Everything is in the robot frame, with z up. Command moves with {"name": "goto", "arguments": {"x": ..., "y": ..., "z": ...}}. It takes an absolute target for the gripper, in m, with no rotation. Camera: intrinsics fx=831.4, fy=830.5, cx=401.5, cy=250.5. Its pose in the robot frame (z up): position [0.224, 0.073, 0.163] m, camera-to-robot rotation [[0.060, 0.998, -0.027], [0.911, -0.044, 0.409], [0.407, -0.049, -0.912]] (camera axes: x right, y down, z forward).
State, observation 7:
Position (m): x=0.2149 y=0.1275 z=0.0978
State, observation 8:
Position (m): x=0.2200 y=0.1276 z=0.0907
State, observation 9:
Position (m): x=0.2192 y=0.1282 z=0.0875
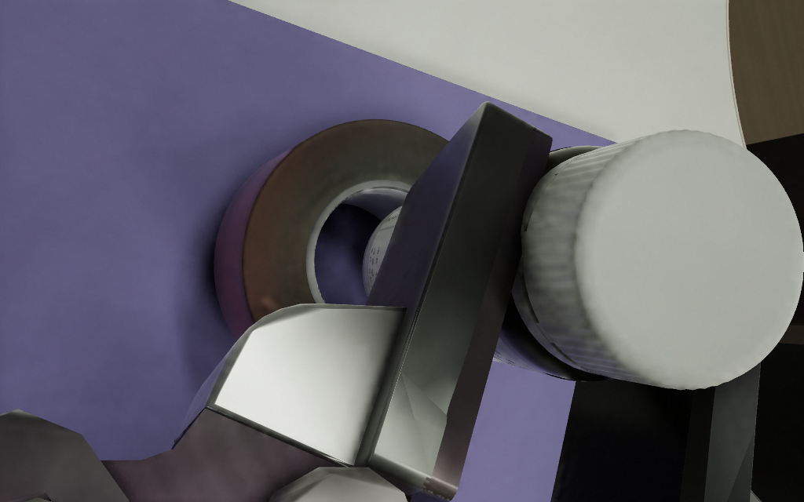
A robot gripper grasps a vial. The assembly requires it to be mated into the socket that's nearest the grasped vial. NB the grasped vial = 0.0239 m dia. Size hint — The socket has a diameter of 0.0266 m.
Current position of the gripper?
x=0.2192 y=0.1282 z=0.0875
